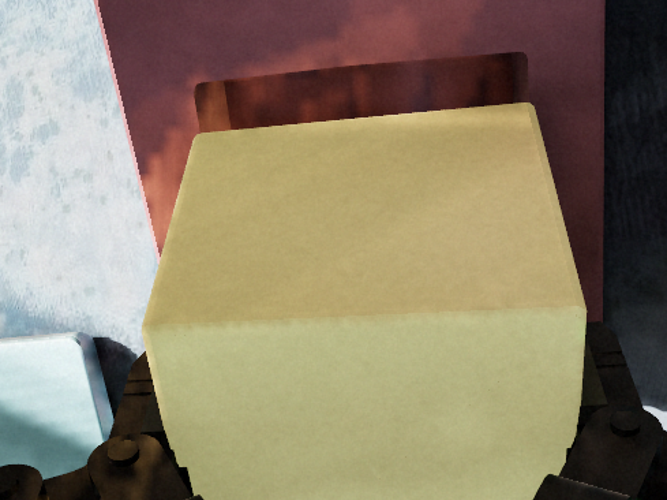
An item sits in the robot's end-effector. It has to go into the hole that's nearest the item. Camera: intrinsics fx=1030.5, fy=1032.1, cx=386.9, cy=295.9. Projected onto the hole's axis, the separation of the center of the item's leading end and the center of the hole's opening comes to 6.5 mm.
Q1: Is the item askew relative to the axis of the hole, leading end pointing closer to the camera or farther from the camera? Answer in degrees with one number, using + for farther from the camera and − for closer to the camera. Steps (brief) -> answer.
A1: Leading end at [371, 258]
50 mm back along its center line: [376, 405]
If it were straight, that would be at [368, 385]
The difference has a component of 20.2 px farther from the camera
At about 4.27 px/mm, that's 20.2 / 4.27 = 4.7 mm
Its rear end leans asin(4.7 / 50) = 5° that way, so its leading end points closer to the camera
Answer: -5

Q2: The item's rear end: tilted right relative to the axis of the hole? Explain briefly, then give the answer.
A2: Leading end at [371, 258]
50 mm back along its center line: [376, 405]
If it were straight, that would be at [368, 385]
The difference has a component of 8.5 px right
At about 5.26 px/mm, that's 8.5 / 5.26 = 1.6 mm
Its rear end leans asin(1.6 / 50) = 2° that way, so its leading end points left
Answer: Yes

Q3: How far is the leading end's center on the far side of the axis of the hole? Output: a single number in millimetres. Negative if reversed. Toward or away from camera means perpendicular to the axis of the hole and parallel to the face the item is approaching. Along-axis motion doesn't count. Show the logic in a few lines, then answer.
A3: Leading end at [371, 258], hole at [371, 221]
Gap along the axis ≈ 6.5 mm
Pushed straight in, it lands at [372, 245]
Its miss has a component of 23.9 px farther from the camera
Scale that way ≈ 3.81 px/mm
Offset = 23.9 / 3.81 = 6.3 mm
Answer: 6.3

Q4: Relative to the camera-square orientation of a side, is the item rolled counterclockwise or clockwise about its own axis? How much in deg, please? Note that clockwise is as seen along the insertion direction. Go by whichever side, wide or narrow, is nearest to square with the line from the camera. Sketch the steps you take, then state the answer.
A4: Across its leading end, its midline runs from [212, 270] to [531, 246]
Square to the camera, that would run from [211, 263] to [531, 253]
So it's rolled about 3° counterclockwise
Answer: 3 deg counterclockwise

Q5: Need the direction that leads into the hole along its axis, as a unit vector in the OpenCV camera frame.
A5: [0.00, -0.51, 0.86]

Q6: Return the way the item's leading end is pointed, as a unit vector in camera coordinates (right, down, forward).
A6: [-0.03, -0.59, 0.81]

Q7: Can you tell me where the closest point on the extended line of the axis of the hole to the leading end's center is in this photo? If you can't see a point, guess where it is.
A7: [371, 234]

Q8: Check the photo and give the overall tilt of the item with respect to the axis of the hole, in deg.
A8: 6
